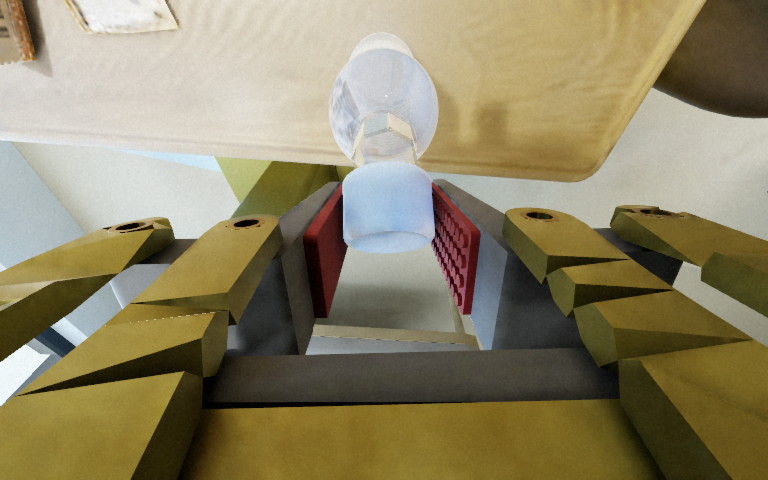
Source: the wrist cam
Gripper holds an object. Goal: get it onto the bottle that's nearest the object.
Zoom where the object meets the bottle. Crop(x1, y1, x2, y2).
crop(300, 100, 480, 280)
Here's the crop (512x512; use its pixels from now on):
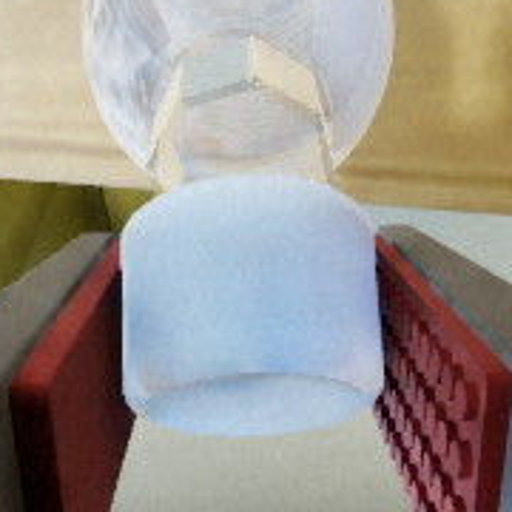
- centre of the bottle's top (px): (243, 177)
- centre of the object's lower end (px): (246, 239)
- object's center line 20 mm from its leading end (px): (253, 388)
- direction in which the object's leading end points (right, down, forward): [-0.04, -0.96, 0.29]
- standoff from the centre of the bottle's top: 11.3 mm
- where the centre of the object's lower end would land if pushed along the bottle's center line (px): (245, 200)
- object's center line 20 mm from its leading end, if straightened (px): (249, 329)

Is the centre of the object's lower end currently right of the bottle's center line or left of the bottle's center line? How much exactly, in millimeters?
right, 0.3 mm

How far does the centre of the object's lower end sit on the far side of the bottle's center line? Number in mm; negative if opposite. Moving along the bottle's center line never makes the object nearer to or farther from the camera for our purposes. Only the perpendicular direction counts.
3.3

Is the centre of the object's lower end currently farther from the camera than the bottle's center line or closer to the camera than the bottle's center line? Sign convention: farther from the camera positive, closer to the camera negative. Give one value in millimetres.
3.3

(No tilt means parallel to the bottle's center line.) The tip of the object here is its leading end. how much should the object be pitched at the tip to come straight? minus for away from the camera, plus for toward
-33°

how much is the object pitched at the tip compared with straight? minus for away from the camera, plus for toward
+33°
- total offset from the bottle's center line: 3.4 mm
